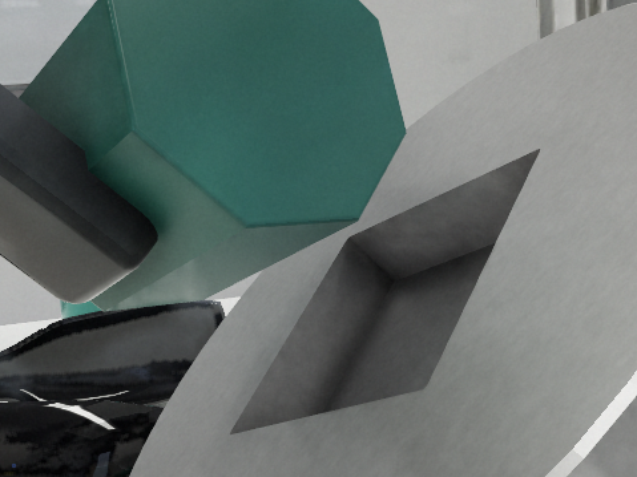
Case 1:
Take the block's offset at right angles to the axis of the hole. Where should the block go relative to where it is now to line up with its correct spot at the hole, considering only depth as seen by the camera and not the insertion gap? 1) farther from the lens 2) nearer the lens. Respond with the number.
2

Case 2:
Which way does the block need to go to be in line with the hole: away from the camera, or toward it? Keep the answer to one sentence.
It needs to go toward the camera.

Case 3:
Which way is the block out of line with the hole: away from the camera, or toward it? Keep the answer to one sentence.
It is out of line away from the camera.

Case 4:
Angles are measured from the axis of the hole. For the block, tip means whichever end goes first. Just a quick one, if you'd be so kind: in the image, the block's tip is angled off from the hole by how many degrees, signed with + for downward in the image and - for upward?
-2°

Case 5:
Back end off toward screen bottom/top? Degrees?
Toward screen bottom, 2°

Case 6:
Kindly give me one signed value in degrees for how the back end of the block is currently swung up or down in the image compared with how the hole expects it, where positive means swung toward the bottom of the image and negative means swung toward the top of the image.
+2°
